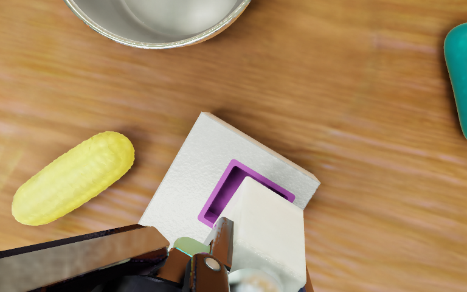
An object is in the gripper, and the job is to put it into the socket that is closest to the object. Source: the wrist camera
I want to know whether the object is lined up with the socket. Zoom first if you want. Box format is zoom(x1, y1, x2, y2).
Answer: zoom(170, 112, 350, 292)
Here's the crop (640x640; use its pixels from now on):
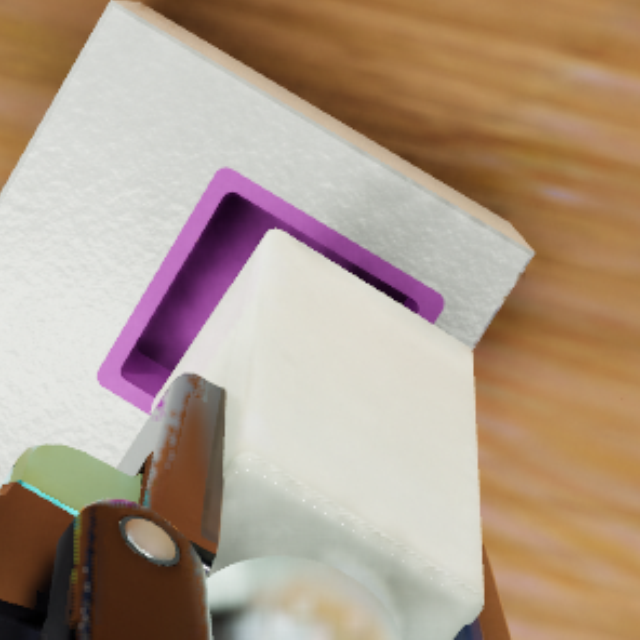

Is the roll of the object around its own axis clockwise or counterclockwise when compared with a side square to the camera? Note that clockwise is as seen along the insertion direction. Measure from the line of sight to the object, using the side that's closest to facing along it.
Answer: clockwise
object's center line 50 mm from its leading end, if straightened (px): (298, 524)
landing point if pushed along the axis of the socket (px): (311, 347)
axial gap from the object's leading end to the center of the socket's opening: 16 mm

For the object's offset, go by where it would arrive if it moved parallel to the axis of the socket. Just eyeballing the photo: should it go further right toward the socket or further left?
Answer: It should go further left.

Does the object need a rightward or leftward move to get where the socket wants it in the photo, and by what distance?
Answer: Leftward, 7 mm
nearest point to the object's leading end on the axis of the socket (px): (261, 370)

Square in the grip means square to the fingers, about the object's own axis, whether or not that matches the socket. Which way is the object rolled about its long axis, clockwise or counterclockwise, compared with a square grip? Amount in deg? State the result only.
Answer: clockwise, 1 degree

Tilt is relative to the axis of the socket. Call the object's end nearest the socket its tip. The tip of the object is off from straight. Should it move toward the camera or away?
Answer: away
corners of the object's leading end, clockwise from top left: (272, 222), (476, 349), (344, 524), (149, 404)
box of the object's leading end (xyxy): [149, 222, 476, 524]
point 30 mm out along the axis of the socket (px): (254, 401)
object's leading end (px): (309, 377)

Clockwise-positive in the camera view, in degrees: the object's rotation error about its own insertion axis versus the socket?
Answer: 2°

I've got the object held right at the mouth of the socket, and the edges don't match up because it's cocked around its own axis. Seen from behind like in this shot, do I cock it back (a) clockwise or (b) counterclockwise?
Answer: b
